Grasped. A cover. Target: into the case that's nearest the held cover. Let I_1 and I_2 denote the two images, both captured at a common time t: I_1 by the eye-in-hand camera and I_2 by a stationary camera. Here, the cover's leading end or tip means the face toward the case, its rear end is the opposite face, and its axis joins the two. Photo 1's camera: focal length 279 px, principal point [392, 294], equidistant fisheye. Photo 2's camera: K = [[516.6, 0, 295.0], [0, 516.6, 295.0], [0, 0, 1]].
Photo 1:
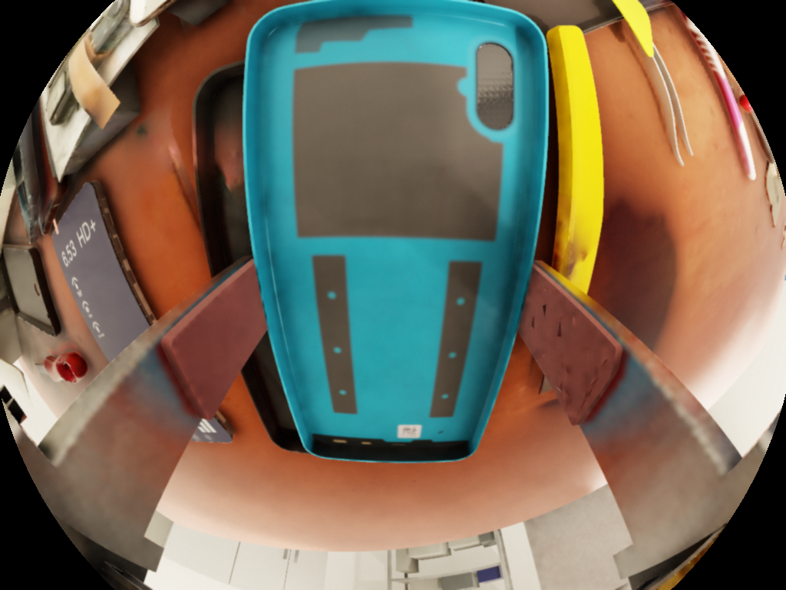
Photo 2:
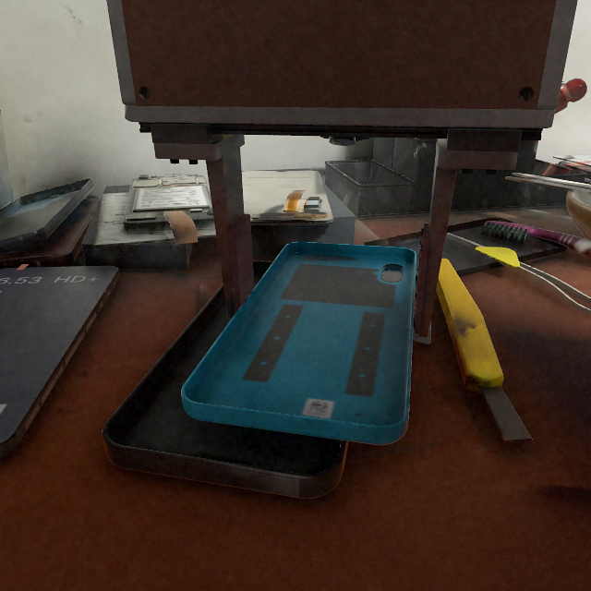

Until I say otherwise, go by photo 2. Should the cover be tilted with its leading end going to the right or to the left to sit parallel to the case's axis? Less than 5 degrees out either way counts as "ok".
ok
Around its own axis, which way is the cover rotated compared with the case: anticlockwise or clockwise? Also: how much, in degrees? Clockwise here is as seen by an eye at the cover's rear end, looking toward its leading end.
Clockwise, 1 degree
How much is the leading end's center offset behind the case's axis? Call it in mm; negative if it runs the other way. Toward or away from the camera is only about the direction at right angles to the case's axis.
6.9
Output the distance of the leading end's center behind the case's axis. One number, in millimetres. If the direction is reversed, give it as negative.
6.9
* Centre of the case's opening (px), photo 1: [324, 316]
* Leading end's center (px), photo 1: [392, 287]
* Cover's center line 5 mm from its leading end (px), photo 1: [392, 295]
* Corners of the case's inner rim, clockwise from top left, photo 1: [196, 79], [454, 46], [425, 456], [277, 448]
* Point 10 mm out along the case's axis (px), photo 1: [317, 333]
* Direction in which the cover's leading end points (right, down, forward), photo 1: [0.01, -0.43, 0.90]
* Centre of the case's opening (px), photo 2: [274, 331]
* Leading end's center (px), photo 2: [327, 319]
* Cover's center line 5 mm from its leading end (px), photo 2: [327, 310]
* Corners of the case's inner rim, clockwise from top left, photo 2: [245, 260], [375, 270], [334, 478], [94, 440]
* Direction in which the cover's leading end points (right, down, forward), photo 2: [0.02, 0.91, 0.42]
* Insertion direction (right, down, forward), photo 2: [0.00, 0.91, 0.42]
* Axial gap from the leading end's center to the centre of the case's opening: 2.6 mm
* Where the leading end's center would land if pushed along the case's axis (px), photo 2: [327, 324]
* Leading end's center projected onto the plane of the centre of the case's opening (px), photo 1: [392, 284]
